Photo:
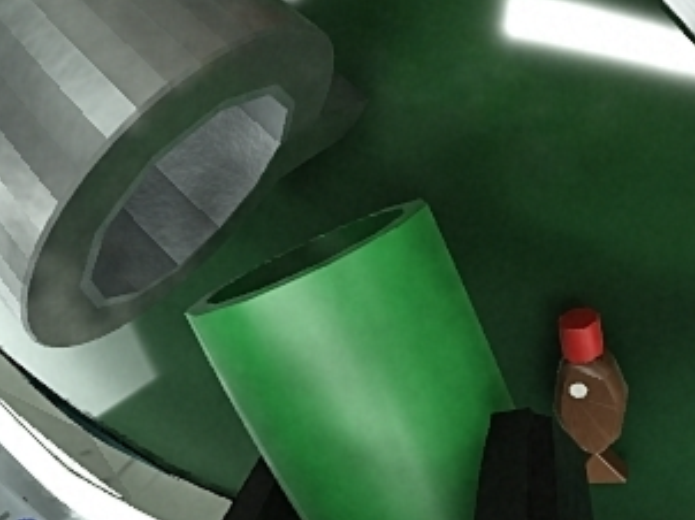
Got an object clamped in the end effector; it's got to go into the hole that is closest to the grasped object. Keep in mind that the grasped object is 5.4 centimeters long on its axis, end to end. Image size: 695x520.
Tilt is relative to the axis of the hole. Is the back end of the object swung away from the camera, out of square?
Yes
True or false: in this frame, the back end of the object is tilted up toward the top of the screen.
False
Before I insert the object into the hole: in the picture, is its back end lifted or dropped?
Dropped
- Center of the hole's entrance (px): (195, 202)
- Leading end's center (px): (304, 254)
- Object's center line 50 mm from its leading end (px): (415, 477)
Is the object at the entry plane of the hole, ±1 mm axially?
No
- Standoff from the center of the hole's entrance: 20.8 mm
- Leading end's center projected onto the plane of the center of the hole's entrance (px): (222, 178)
